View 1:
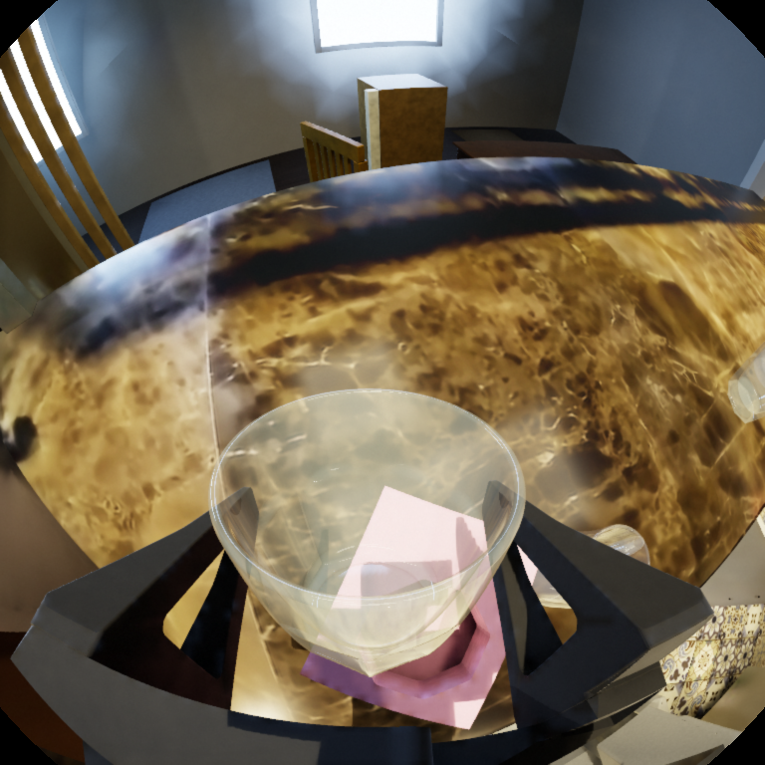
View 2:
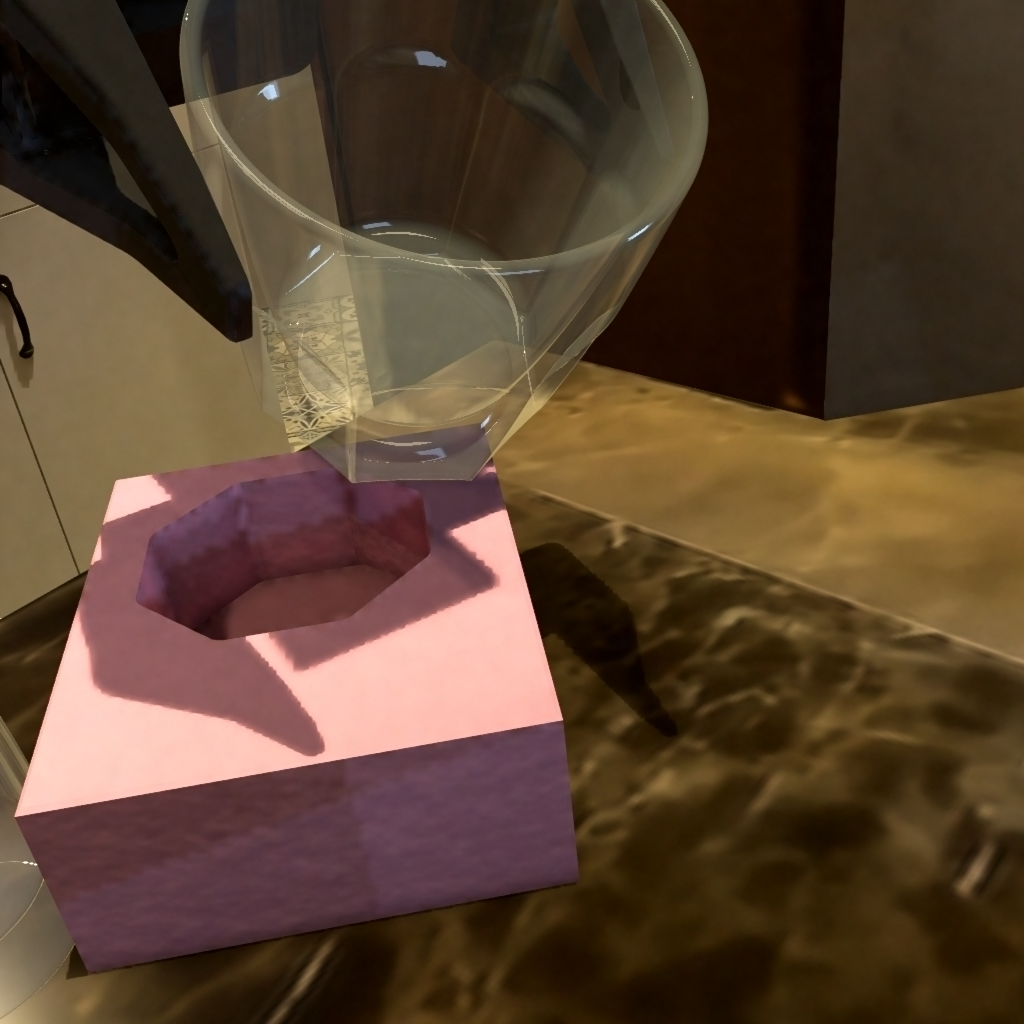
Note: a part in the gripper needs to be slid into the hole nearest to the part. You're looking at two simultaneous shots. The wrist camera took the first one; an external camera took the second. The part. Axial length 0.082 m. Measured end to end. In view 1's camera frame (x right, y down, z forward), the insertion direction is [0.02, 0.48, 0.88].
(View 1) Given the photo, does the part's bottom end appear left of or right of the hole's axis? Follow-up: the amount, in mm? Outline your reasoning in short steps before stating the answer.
Leading end at (371, 608), hole at (424, 641)
Gap along the axis ≈ 50.7 mm
Pushed straight in, it lands at (376, 594)
Its miss has a component of 47.9 px left
Scale that way ≈ 1.83 px/mm
Offset = 47.9 / 1.83 = 26.2 mm
Answer: Left, 26.2 mm

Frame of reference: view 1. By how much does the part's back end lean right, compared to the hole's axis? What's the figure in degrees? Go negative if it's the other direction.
2

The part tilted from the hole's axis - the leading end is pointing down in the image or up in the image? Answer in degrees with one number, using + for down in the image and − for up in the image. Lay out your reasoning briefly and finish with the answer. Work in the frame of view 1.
Leading end at (371, 608)
50 mm back along its center line: (368, 538)
If it were straight, that would be at (361, 634)
The difference has a component of 94.7 px up in the image
At about 3.27 px/mm, that's 94.7 / 3.27 = 29.0 mm
Its back end leans asin(29.0 / 50) = 35° that way, so its leading end points down in the image
Answer: 35

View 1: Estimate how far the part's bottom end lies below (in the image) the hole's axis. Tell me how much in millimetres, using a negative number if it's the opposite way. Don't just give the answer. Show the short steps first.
Leading end at (371, 608), hole at (424, 641)
Gap along the axis ≈ 50.7 mm
Pushed straight in, it lands at (376, 594)
Its miss has a component of 47.9 px up in the image
Scale that way ≈ 1.66 px/mm
Offset = 47.9 / 1.66 = 28.9 mm
Answer: -28.9
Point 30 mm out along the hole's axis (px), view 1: (429, 656)
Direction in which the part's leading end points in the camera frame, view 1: [-0.01, 0.90, 0.44]
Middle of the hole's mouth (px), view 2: (285, 544)
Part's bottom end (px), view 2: (400, 362)
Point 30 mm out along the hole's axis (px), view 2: (259, 437)
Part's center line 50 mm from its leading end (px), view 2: (429, 204)
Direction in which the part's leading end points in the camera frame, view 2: [-0.19, 0.43, 0.88]
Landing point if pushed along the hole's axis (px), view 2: (432, 558)

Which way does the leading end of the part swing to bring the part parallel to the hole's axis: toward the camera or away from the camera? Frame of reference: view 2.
Toward

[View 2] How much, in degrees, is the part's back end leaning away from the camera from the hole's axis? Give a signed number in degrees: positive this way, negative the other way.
-34

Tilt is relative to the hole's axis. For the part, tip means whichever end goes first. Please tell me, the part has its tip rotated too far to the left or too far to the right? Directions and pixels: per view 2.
Too far to the left.
